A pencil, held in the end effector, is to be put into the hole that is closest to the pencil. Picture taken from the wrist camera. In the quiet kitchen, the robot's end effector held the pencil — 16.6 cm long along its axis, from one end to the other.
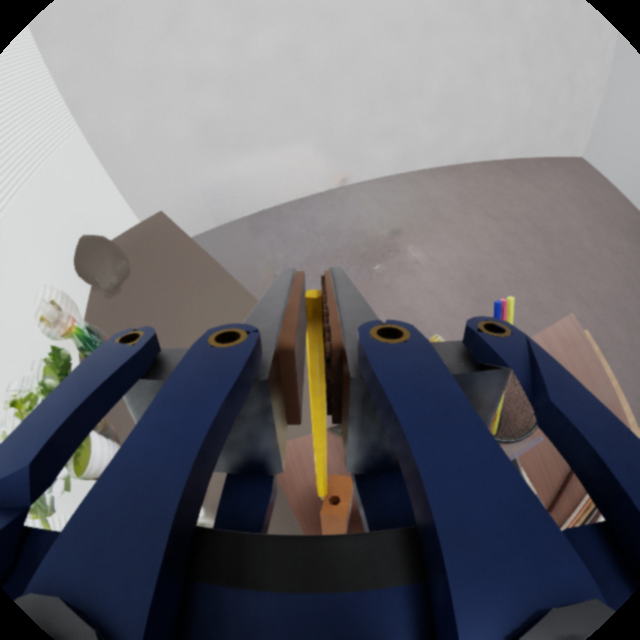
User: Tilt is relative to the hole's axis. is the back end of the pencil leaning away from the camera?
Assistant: no
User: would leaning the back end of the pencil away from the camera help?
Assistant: yes
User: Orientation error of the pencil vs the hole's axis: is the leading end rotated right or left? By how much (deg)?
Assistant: Left, 1 degree
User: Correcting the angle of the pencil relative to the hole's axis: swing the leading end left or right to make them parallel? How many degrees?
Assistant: Right, 1 degree
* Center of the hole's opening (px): (334, 500)
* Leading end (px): (322, 499)
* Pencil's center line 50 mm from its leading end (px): (321, 467)
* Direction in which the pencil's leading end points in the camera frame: [0.03, 0.86, 0.51]
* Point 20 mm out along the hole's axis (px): (334, 487)
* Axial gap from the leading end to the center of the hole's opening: 2.1 mm
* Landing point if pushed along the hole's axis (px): (322, 500)
